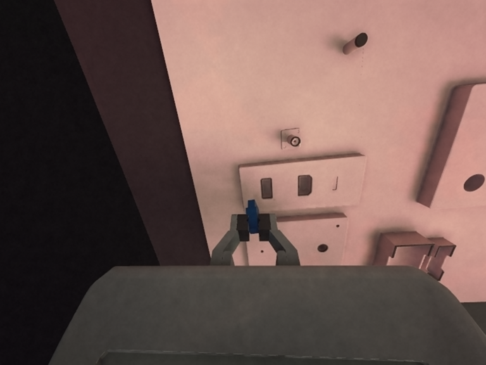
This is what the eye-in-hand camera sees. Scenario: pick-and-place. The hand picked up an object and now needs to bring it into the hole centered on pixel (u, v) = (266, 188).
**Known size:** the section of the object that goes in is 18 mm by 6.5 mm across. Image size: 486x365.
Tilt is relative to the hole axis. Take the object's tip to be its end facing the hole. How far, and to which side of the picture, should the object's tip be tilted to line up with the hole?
4° to the left
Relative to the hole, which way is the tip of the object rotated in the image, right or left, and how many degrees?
Right, 4 degrees
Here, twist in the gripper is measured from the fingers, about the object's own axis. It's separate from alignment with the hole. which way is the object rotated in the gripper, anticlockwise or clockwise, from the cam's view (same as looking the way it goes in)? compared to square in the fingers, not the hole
anticlockwise
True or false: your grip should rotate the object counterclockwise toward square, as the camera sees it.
False
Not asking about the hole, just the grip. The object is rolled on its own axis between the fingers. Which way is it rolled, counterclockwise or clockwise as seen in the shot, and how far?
Counterclockwise, 12°
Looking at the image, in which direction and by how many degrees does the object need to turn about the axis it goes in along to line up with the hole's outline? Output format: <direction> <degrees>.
clockwise 10
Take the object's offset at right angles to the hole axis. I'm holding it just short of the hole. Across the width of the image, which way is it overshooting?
To the left.
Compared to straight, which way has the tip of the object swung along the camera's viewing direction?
Toward the camera
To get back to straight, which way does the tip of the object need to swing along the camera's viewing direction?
Away from the camera
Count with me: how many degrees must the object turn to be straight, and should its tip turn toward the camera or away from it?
26 degrees, away from the camera.
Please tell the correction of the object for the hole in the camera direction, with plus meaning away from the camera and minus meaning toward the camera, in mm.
-8 mm
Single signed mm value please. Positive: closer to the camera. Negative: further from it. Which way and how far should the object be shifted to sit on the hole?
8
